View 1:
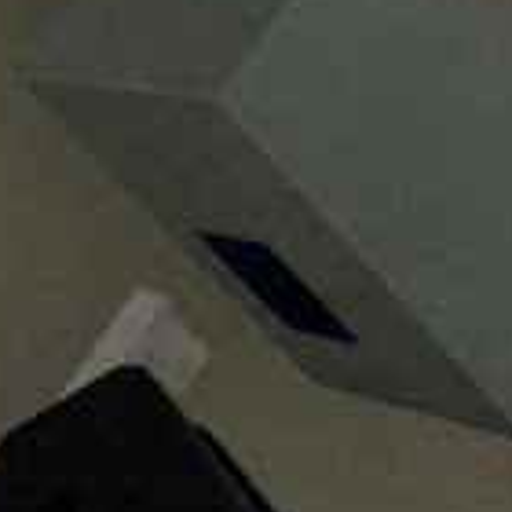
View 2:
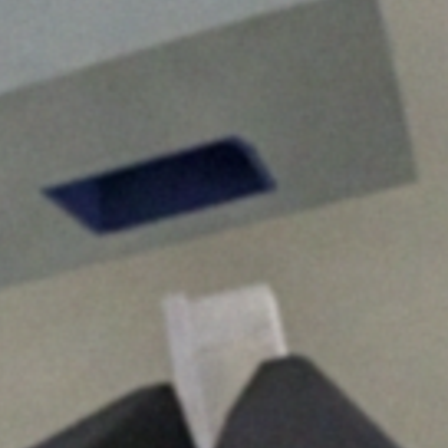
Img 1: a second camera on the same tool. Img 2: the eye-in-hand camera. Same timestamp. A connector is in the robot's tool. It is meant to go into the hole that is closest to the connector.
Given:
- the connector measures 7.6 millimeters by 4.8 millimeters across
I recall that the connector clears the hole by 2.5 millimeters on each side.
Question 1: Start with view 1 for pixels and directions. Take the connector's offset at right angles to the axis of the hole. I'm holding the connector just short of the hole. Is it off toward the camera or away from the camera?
It's off away from the camera.
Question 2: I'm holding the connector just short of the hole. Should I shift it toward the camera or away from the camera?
I should shift it toward the camera.
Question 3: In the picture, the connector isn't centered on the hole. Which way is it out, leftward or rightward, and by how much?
Leftward, 5.4 mm
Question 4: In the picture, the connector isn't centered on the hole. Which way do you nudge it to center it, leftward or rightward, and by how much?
Rightward, 5.4 mm
